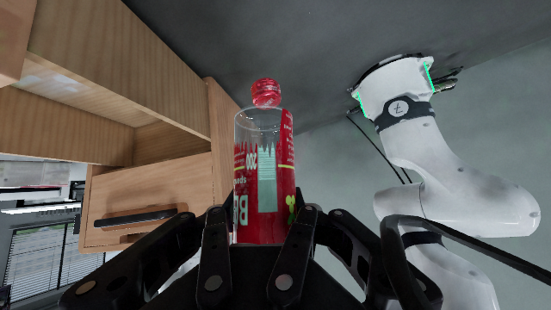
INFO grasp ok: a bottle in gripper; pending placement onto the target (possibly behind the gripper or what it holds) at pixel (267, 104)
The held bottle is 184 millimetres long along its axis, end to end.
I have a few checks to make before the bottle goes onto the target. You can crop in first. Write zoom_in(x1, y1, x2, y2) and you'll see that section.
zoom_in(180, 90, 330, 240)
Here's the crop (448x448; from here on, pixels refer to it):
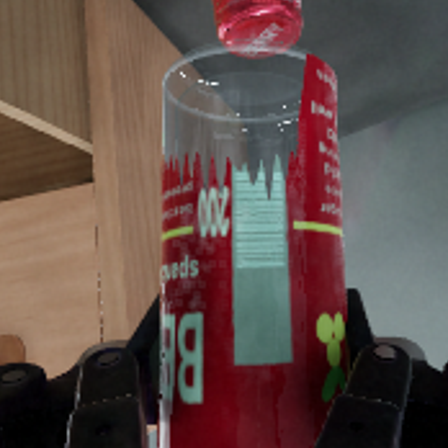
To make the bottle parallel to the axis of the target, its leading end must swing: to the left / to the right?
Left
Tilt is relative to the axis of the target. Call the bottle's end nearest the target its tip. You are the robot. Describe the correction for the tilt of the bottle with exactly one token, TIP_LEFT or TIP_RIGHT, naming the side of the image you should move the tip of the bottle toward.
TIP_LEFT
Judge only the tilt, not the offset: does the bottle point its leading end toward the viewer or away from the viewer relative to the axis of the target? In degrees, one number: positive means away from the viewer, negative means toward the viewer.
0
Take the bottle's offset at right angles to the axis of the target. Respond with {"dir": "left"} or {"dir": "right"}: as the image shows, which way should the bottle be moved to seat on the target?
{"dir": "right"}
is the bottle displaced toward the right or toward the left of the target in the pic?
toward the left
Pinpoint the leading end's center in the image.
x=249, y=77
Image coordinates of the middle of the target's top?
x=262, y=40
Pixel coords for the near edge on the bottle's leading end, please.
x=242, y=34
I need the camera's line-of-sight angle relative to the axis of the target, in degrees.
60 degrees
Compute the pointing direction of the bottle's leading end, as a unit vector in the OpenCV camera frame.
[-0.03, -0.97, 0.23]
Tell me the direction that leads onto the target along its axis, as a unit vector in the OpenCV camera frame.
[-0.14, -0.96, 0.22]
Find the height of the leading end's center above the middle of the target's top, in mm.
11.1 mm
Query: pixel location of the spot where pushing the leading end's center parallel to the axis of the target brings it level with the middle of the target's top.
x=245, y=45
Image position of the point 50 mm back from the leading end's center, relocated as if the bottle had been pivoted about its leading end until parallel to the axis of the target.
x=271, y=231
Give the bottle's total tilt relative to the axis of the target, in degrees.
6 degrees
